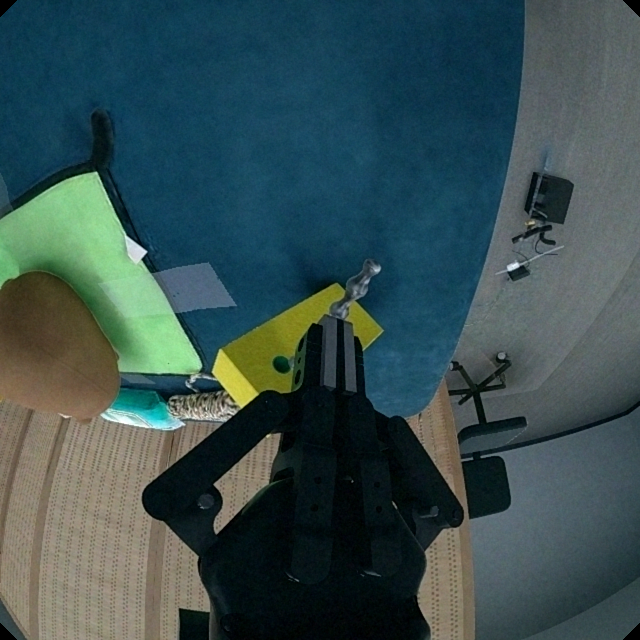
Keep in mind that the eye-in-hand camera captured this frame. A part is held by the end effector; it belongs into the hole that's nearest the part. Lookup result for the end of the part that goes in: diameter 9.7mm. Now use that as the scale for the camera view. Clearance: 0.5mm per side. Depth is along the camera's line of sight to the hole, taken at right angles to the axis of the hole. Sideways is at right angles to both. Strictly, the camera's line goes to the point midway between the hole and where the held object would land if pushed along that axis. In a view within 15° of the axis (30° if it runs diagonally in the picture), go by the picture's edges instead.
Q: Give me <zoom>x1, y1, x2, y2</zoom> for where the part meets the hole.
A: <zoom>240, 320, 340, 420</zoom>
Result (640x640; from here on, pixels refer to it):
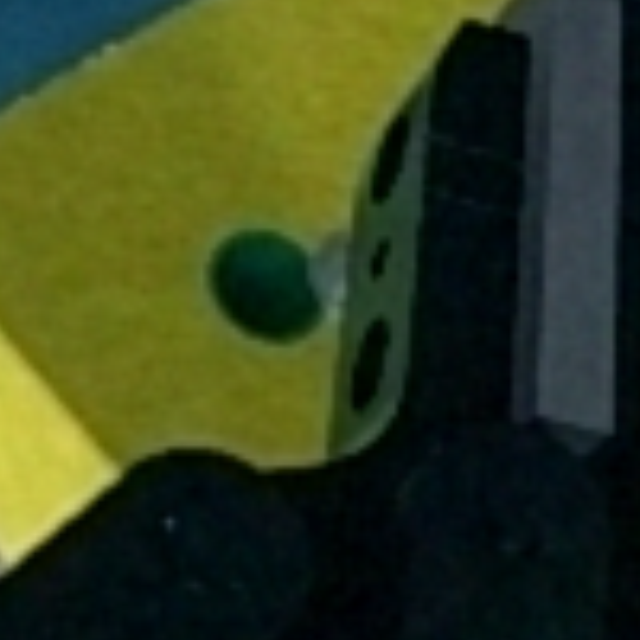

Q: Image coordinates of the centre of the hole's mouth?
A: (268, 285)

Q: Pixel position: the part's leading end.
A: (355, 284)

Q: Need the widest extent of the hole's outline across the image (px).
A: 114 px

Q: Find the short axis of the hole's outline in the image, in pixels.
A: 93 px

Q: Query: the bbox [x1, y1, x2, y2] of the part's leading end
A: [306, 238, 404, 330]

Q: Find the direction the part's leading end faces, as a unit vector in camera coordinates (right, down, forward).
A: [-0.44, 0.59, 0.68]

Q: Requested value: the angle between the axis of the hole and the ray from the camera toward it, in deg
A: 35°

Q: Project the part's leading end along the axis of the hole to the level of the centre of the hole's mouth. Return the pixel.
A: (329, 316)

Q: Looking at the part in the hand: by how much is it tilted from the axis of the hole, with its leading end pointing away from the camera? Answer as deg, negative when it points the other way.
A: -2
